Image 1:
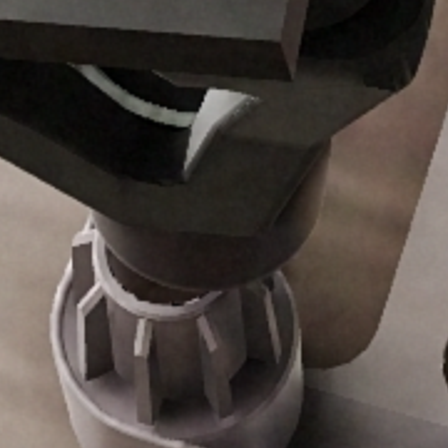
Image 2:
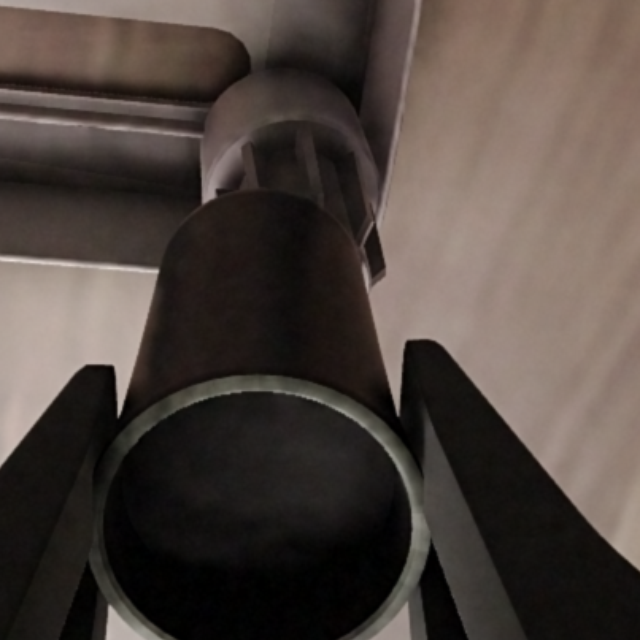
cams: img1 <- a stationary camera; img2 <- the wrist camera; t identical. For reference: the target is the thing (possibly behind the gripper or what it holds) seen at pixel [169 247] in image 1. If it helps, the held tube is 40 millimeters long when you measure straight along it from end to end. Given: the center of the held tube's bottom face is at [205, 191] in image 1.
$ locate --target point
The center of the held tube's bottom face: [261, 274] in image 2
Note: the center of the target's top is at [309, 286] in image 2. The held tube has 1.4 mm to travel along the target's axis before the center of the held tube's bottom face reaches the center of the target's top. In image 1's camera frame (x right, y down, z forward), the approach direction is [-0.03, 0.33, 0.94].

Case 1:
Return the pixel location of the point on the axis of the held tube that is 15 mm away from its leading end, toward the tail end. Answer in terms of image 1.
[205, 118]
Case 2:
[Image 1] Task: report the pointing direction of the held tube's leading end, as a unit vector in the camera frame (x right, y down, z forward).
[-0.05, 0.40, 0.92]
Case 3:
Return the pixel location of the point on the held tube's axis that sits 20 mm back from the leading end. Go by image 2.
[259, 380]
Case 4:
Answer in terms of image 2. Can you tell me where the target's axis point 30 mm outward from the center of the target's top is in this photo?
[347, 461]
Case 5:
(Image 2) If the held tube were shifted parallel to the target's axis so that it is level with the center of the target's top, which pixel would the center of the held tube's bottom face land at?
[260, 268]
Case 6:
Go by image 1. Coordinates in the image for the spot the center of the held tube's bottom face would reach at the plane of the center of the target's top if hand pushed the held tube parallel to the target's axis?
[205, 196]
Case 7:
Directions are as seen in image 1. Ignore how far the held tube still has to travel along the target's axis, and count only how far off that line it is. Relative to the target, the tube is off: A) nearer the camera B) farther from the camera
B
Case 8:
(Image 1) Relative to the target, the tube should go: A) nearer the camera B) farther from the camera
A
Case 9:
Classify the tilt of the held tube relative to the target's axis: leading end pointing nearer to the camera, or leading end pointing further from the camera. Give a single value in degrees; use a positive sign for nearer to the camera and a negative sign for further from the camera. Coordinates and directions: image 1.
+4
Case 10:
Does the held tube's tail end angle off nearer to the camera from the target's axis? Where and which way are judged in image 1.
No
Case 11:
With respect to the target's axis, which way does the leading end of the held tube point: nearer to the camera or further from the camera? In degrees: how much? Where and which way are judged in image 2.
1° further
